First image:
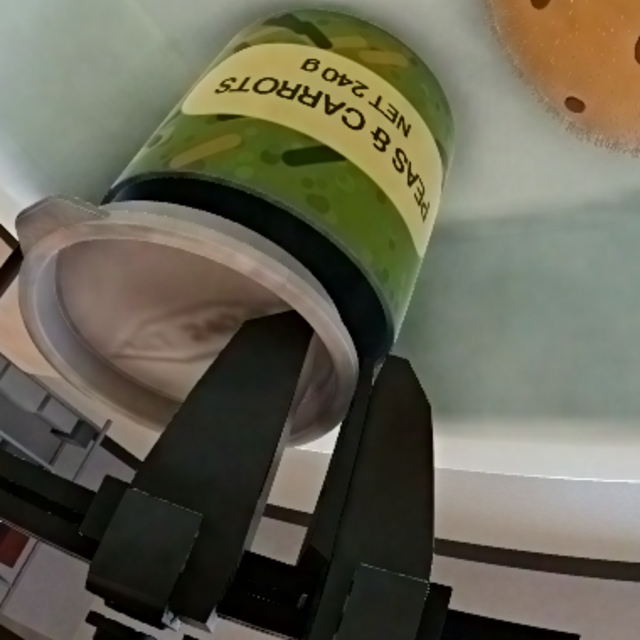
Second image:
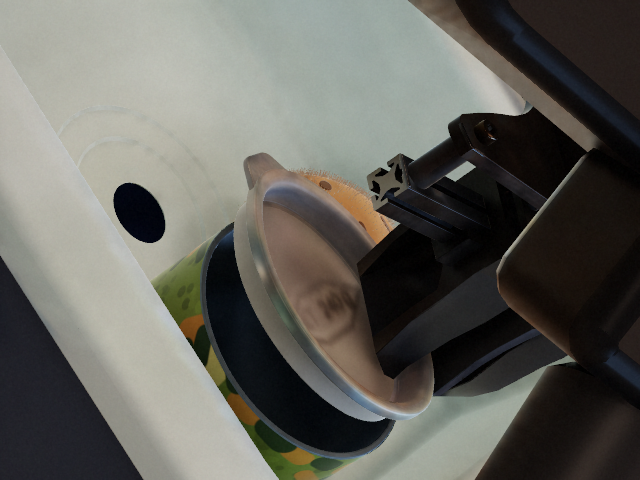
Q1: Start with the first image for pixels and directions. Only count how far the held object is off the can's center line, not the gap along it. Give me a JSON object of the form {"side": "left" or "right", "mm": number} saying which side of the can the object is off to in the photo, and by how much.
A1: {"side": "left", "mm": 5}
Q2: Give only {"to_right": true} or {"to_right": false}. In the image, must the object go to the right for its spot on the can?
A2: {"to_right": true}
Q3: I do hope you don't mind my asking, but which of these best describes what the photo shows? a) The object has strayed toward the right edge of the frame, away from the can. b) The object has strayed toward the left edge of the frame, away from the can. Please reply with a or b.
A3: b
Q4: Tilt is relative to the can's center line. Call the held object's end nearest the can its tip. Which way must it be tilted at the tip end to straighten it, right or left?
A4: right
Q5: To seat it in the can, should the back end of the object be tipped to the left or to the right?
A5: left
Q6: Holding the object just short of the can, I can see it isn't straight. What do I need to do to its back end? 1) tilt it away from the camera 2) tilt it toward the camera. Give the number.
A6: 1
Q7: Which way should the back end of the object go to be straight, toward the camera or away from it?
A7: Away from the camera, by 11°.
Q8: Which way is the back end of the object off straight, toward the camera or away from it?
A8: Toward the camera, by 11°.
